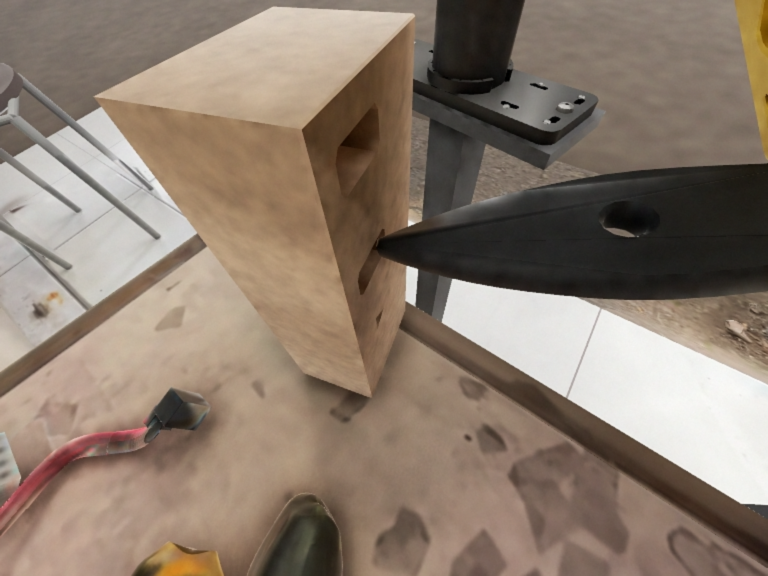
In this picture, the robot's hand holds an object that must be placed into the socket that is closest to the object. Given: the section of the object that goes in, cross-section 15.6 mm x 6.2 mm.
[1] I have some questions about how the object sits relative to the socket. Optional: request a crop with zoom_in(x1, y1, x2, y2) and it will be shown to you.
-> zoom_in(320, 100, 670, 450)
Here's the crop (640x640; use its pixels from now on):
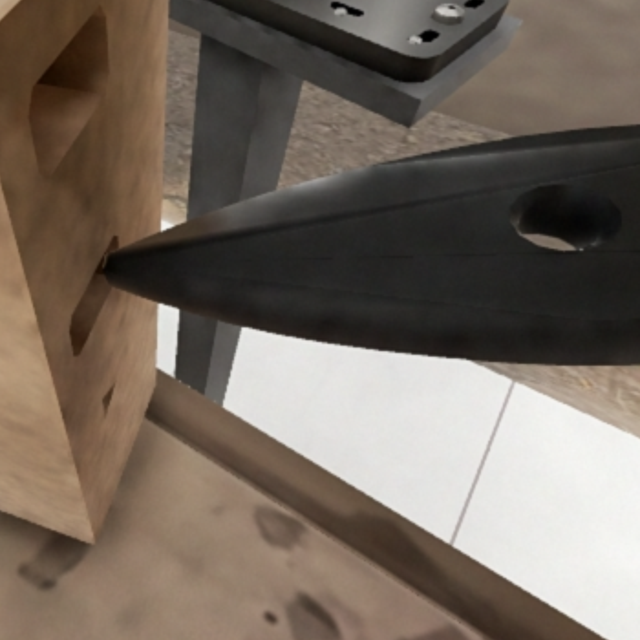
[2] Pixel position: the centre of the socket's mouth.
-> (96, 294)
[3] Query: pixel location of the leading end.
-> (107, 269)
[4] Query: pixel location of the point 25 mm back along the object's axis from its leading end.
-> (294, 258)
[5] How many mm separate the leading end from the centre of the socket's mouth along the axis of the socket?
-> 1 mm
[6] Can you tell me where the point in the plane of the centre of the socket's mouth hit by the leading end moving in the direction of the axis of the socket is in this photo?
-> (97, 267)
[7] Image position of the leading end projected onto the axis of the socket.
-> (105, 297)
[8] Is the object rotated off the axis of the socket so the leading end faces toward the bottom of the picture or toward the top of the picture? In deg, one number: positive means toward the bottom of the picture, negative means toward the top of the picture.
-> +16
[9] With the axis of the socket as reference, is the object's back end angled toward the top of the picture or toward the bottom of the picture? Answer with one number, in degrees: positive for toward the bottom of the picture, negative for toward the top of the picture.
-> -16
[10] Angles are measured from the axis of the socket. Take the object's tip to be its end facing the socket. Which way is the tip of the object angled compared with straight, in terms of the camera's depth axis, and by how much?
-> Away from the camera, 3°
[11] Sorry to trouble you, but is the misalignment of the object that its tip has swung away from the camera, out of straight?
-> Yes
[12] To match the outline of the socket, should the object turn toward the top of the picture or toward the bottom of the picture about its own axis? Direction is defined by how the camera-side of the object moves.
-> Up
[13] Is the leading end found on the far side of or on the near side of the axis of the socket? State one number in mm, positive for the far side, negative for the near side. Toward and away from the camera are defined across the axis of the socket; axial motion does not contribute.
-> -3
